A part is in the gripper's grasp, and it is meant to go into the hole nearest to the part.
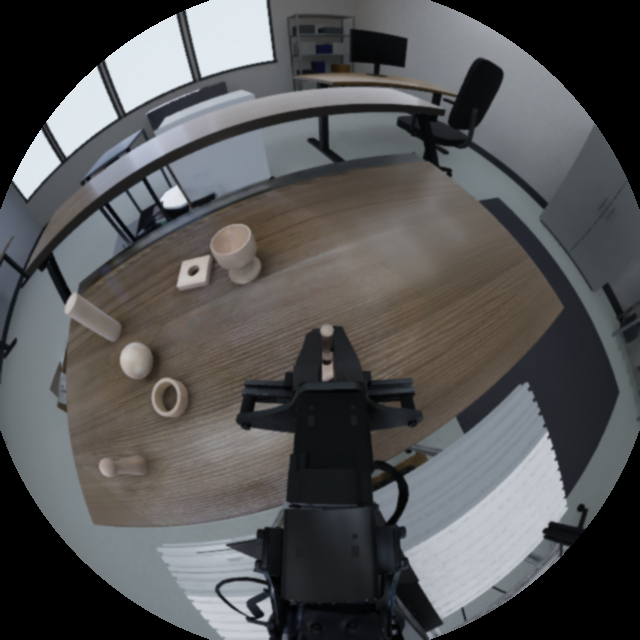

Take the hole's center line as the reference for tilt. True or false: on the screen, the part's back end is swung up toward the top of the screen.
True
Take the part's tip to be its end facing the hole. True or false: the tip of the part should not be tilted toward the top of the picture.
False
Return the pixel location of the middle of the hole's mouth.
(326, 359)
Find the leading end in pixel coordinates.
(327, 355)
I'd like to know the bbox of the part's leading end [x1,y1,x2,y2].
[321, 350, 332, 360]
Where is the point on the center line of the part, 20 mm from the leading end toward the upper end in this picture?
(327, 346)
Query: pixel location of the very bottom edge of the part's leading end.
(327, 360)
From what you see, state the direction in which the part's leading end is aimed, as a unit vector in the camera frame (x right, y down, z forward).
[0.04, 0.47, 0.88]
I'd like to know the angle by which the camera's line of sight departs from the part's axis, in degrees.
19 degrees
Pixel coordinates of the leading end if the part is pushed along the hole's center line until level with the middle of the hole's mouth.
(327, 360)
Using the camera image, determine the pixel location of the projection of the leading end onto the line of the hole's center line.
(326, 355)
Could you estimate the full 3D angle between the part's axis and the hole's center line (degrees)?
3 degrees
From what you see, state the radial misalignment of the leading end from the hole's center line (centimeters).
0.05 cm
